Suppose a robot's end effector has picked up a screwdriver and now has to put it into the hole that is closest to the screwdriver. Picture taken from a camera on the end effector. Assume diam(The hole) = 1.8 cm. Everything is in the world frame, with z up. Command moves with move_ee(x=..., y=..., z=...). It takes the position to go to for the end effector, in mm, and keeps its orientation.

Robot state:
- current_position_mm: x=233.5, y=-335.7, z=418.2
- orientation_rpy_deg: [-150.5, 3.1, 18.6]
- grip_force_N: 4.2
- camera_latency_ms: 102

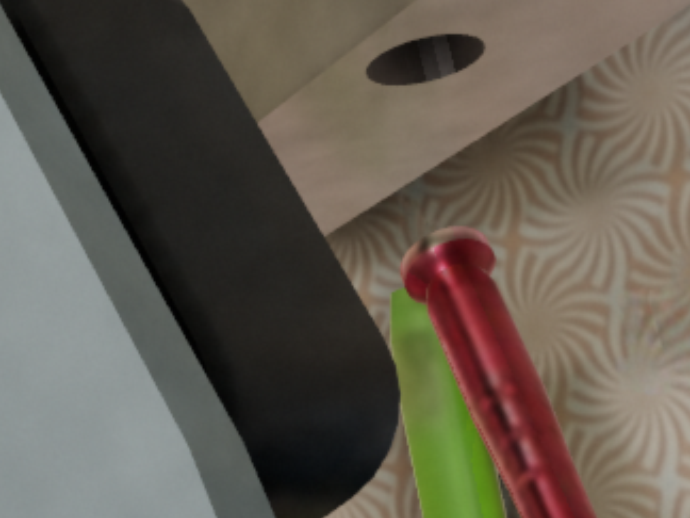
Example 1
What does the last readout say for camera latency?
102 ms
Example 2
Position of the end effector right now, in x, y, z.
x=233.5, y=-335.7, z=418.2
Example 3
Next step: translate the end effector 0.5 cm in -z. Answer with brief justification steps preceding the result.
Now at x=233.5, y=-335.7, z=418.2
Move by x=0.0, y=0.0, z=-5.0
x: 233.5 + 0.0 = 233.5
y: -335.7 + 0.0 = -335.7
z: 418.2 - 5.0 = 413.2
Final answer: move_ee(x=233.5, y=-335.7, z=413.2)
